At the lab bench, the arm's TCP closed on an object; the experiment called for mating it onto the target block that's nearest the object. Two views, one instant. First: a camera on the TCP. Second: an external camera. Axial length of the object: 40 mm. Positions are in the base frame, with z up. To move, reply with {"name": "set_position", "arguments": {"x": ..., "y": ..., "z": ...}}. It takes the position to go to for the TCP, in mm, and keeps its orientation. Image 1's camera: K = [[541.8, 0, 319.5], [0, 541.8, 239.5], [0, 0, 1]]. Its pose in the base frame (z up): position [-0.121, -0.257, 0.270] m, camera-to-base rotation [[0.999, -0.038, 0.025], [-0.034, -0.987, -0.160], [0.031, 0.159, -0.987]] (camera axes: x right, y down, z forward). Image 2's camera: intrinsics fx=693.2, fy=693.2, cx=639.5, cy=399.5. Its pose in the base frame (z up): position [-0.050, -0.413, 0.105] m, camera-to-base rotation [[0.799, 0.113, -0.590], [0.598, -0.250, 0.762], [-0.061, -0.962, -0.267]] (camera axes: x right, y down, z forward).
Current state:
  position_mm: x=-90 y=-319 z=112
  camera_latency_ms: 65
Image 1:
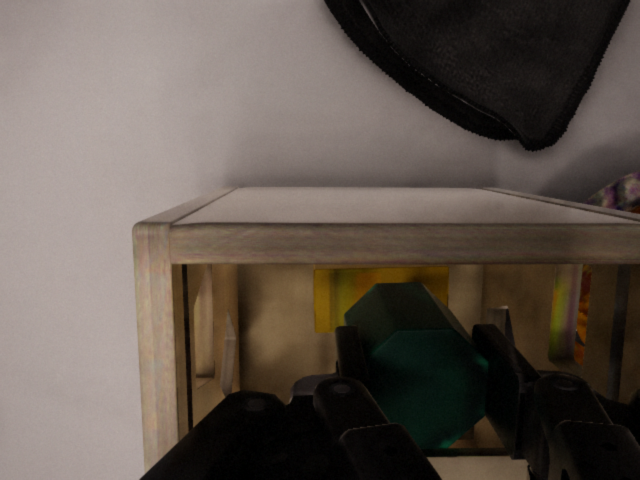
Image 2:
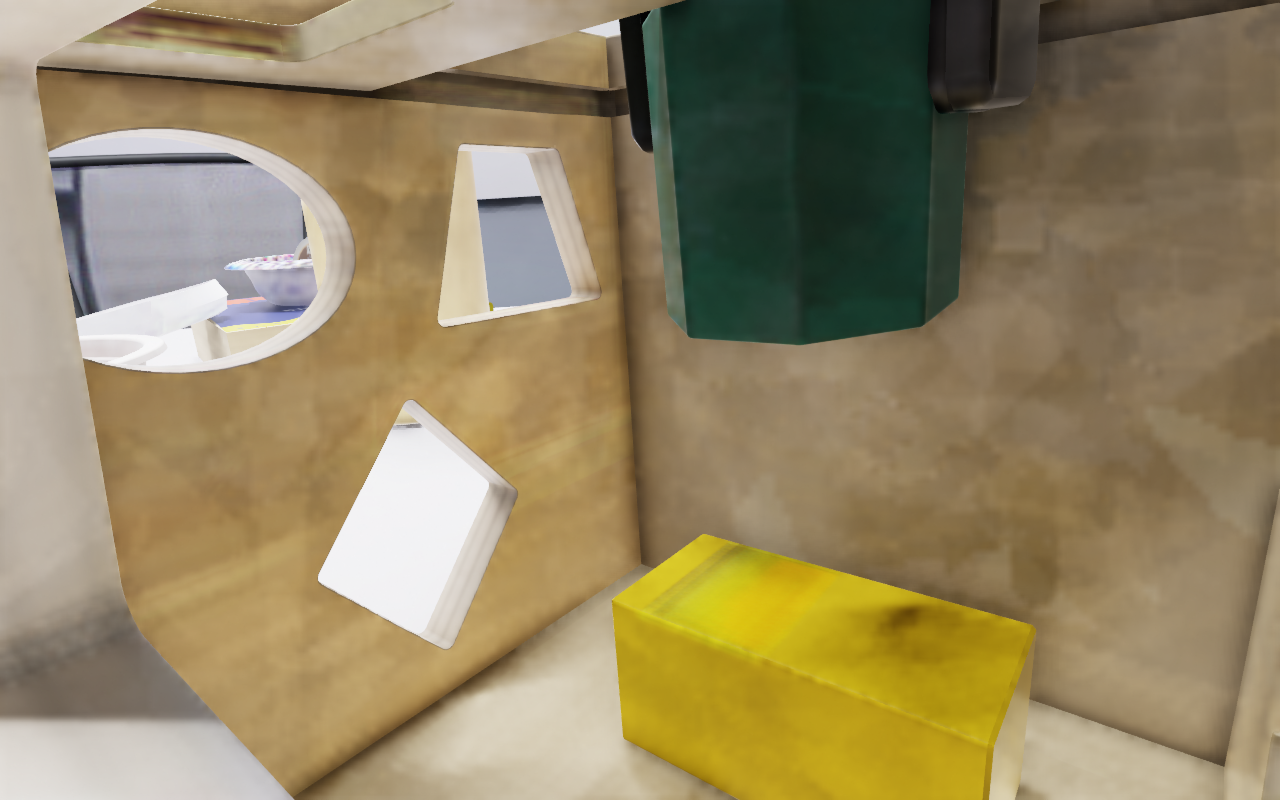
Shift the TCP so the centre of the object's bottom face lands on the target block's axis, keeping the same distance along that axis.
{"name": "set_position", "arguments": {"x": -88, "y": -321, "z": 112}}
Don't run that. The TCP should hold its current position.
{"name": "set_position", "arguments": {"x": -90, "y": -319, "z": 112}}
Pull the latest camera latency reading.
65 ms
